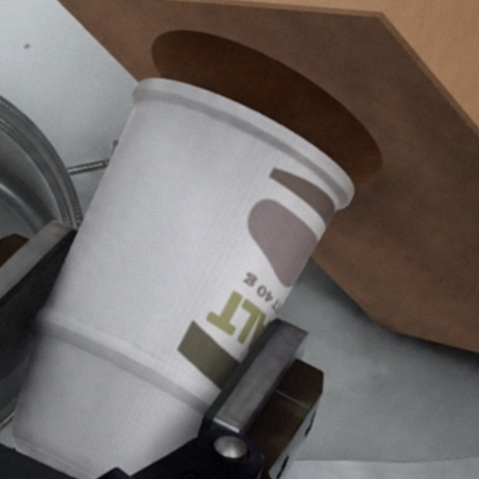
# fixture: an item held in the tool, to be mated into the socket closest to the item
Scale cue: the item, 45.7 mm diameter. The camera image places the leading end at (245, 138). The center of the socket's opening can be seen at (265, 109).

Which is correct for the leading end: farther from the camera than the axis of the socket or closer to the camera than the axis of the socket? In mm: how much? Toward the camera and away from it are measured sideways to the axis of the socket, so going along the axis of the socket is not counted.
farther, 1 mm
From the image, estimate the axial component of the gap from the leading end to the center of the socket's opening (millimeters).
7 mm
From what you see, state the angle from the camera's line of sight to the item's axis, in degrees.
77 degrees
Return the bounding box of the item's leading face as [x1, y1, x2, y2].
[137, 76, 355, 197]
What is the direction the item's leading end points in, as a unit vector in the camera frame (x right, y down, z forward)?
[0.46, -0.87, 0.17]
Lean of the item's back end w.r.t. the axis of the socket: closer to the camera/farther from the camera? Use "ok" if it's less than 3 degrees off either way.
farther
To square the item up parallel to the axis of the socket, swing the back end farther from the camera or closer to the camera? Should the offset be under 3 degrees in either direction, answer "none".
closer
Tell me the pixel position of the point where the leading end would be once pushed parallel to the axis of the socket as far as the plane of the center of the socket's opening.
(261, 110)
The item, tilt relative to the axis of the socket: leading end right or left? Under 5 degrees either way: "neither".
neither
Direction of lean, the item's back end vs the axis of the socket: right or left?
right
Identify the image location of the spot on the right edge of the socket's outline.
(379, 176)
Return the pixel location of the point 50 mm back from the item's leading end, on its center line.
(124, 374)
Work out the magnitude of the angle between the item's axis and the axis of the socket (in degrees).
7 degrees
